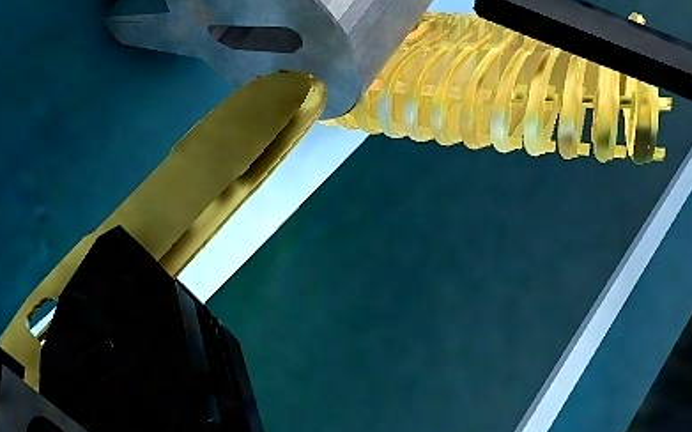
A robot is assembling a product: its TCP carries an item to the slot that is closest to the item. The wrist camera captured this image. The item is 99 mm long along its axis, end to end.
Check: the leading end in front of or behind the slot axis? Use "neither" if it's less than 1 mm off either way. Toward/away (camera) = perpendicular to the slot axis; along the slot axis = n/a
In front

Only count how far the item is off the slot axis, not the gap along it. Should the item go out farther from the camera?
Yes

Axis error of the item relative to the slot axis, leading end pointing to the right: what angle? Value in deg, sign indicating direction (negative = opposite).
4

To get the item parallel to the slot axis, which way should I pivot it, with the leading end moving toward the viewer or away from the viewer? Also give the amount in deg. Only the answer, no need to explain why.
Away, 2°

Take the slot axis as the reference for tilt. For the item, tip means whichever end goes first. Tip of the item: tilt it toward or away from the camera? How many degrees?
Away, 2°

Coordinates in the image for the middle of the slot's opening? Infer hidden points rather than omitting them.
(253, 38)

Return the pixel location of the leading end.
(303, 75)

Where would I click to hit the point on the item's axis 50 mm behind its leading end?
(165, 221)

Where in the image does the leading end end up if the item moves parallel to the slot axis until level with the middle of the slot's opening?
(309, 67)

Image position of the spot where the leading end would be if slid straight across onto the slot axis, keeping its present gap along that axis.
(247, 46)

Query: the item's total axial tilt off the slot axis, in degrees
5°
